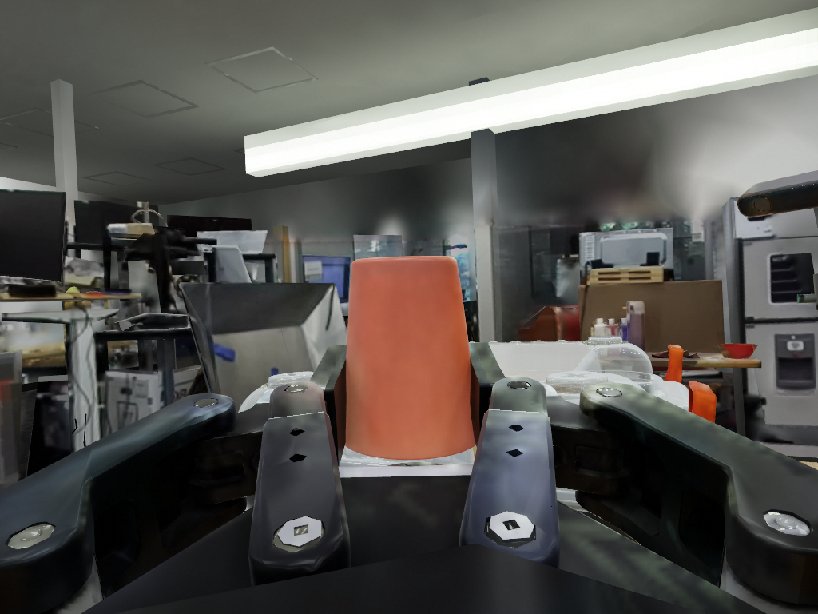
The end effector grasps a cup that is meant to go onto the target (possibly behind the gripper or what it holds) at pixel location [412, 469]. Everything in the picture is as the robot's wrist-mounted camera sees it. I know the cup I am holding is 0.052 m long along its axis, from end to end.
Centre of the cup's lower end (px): [411, 437]
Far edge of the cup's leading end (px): [410, 417]
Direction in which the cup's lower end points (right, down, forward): [0.04, 1.00, 0.07]
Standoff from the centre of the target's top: 0.010 m
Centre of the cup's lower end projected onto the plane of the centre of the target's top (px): [412, 471]
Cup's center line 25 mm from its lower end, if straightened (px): [407, 352]

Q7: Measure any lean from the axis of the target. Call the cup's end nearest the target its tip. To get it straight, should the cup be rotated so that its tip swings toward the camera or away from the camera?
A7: Toward the camera

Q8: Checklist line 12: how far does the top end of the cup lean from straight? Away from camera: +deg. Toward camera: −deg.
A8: -3°

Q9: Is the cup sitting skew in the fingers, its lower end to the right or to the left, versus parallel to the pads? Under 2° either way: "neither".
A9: neither

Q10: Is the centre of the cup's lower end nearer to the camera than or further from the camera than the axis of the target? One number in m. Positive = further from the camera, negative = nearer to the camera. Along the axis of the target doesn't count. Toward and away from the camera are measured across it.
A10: -0.002

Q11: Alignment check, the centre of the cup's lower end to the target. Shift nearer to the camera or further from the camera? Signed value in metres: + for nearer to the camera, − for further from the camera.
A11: -0.002
